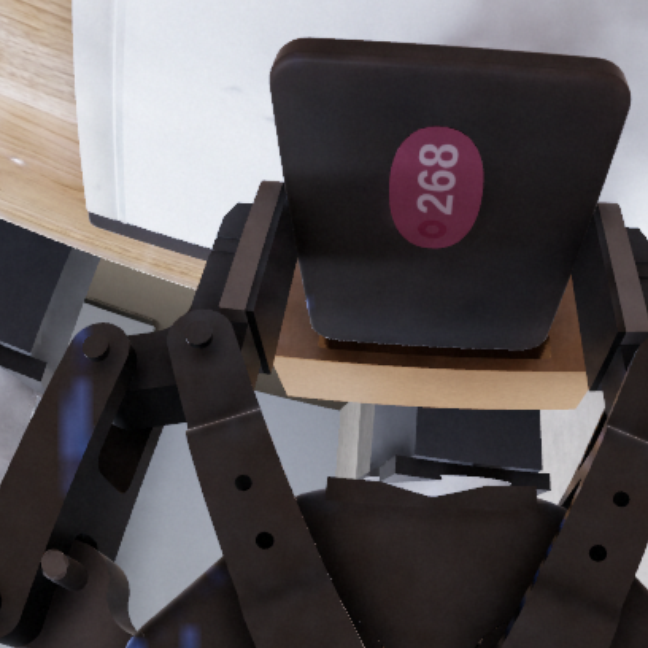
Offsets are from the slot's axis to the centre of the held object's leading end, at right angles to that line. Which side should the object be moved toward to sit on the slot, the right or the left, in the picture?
right
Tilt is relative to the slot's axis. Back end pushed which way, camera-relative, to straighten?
Toward the camera.
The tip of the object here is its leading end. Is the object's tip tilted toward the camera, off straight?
Yes.
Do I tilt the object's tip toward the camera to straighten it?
No.
